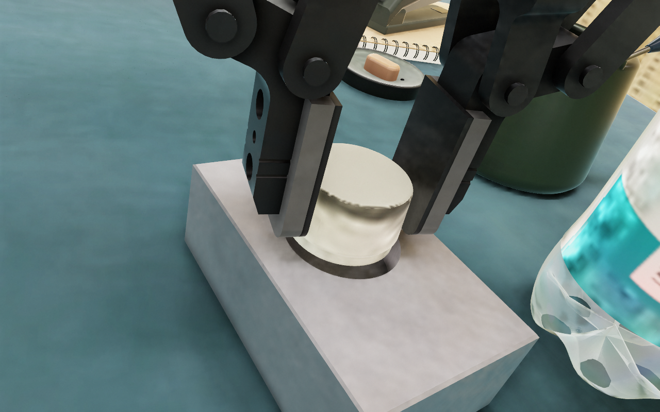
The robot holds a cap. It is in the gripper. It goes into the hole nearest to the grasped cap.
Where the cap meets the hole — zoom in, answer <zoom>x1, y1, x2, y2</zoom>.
<zoom>230, 120, 430, 320</zoom>
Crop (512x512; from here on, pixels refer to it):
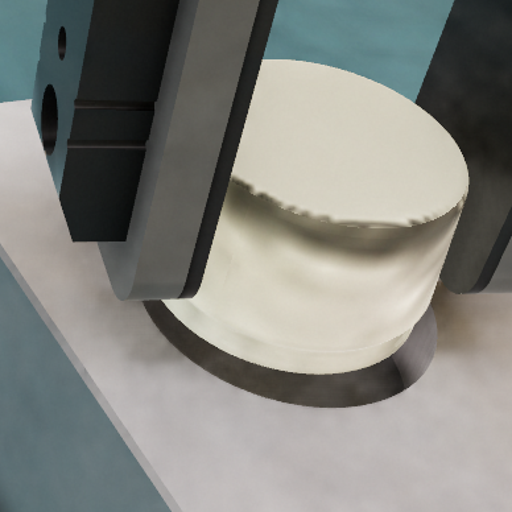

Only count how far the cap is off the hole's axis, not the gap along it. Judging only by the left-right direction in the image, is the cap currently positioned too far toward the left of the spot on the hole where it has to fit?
Yes

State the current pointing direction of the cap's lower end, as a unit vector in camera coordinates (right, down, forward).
[-0.24, 0.78, 0.57]

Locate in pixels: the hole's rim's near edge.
(255, 394)

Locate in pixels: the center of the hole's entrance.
(289, 294)

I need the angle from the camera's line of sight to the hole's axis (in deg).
52.3

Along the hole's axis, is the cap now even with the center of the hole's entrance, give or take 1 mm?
yes

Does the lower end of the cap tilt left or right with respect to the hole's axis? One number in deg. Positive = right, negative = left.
0.5

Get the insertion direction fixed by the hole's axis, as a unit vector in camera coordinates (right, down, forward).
[-0.24, 0.78, 0.57]

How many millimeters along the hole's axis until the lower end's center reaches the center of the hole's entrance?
0.6 mm

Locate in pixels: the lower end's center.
(281, 278)

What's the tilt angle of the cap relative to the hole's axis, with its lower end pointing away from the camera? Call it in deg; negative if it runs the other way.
0.0

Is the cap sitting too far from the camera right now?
Yes

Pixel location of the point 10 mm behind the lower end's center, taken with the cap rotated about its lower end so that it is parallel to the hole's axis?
(306, 205)

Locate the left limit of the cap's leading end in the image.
(150, 234)

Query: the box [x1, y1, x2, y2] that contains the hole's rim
[136, 199, 437, 406]
